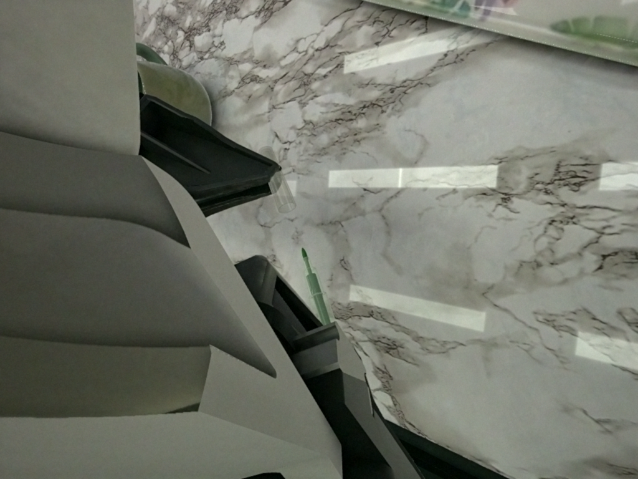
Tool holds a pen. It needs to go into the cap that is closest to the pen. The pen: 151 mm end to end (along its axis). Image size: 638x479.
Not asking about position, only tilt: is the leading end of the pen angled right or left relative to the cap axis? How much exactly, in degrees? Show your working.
Leading end at [302, 247]
30 mm back along its center line: [318, 301]
If it were straight, that would be at [322, 299]
The difference has a component of 4.1 px left
At about 2.02 px/mm, that's 4.1 / 2.02 = 2.0 mm
Its rear end leans asin(2.0 / 30) = 4° that way, so its leading end points right
Answer: 4° right
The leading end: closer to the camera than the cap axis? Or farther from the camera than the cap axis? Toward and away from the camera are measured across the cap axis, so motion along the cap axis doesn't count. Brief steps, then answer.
Leading end at [302, 247], cap at [287, 207]
Gap along the axis ≈ 22.1 mm
Pushed straight in, it lands at [288, 213]
Its miss has a component of 5.8 px farther from the camera
Scale that way ≈ 0.9 px/mm
Offset = 5.8 / 0.9 = 6.4 mm
Answer: farther
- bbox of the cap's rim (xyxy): [279, 203, 294, 212]
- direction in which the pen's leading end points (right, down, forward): [-0.29, -0.87, 0.39]
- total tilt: 4°
